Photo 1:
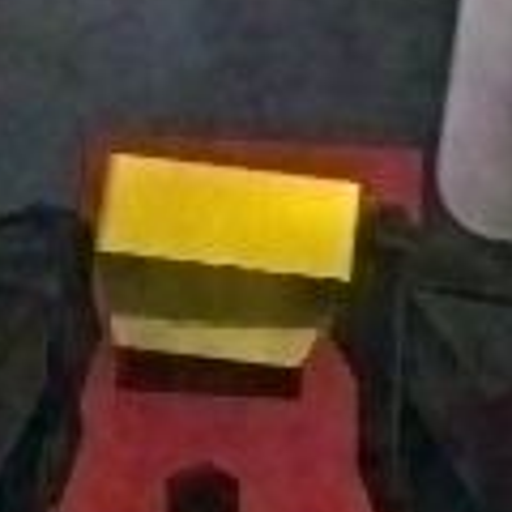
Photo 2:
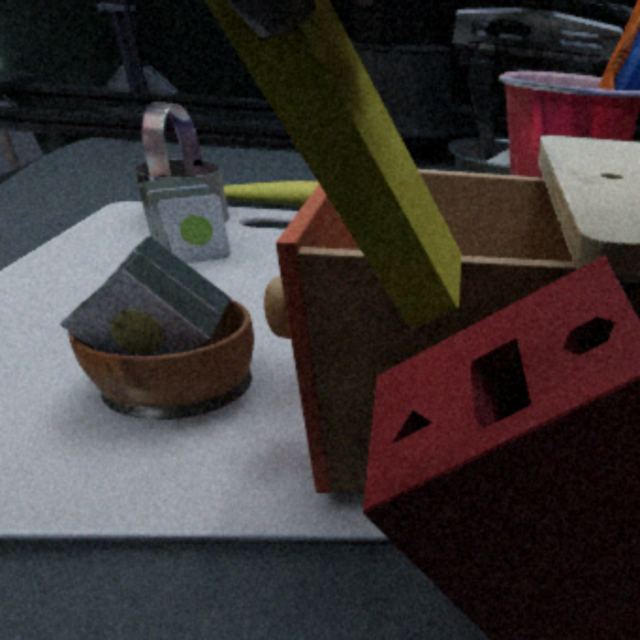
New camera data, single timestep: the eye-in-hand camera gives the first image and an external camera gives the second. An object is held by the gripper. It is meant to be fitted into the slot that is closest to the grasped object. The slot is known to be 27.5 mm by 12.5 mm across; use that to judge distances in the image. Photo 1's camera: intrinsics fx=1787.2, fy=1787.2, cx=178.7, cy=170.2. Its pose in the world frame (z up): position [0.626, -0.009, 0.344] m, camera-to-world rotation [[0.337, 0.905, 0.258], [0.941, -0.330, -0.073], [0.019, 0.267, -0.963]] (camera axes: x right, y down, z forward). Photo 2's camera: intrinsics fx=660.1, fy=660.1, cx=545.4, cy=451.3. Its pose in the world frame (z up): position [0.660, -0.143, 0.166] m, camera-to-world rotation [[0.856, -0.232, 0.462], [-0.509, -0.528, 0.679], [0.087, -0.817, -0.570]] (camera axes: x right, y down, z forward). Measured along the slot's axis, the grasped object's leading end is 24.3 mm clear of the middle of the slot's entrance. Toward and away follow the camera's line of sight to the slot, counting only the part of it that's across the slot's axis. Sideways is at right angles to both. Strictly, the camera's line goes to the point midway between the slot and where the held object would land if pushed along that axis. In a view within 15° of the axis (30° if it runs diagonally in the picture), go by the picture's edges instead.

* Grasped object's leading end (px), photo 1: [210, 321]
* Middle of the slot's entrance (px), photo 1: [209, 352]
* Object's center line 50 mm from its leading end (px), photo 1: [219, 259]
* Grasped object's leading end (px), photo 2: [438, 291]
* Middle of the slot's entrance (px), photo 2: [498, 381]
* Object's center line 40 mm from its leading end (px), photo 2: [316, 76]
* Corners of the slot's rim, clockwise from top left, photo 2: [469, 362], [516, 337], [531, 404], [476, 432]
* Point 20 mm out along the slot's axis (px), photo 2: [449, 308]
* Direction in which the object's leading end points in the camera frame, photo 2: [0.38, 0.69, 0.61]
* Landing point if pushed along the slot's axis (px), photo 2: [499, 381]
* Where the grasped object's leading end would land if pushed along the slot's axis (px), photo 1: [208, 354]

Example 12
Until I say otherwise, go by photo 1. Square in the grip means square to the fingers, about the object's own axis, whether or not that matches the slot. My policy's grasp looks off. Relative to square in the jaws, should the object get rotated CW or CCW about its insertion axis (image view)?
CCW

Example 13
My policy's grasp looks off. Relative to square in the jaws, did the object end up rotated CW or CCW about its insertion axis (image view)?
CW

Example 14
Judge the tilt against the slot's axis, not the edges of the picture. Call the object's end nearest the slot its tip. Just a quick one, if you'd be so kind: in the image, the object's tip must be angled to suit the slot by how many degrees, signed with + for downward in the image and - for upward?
+3.9°

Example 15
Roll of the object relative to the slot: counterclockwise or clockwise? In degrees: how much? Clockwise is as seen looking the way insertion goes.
Clockwise, 3.9 degrees

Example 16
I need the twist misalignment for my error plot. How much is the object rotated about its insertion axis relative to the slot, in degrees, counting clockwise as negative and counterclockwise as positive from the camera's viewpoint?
-3.9°

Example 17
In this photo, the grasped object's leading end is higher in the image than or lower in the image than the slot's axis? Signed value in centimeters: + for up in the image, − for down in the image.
0.0
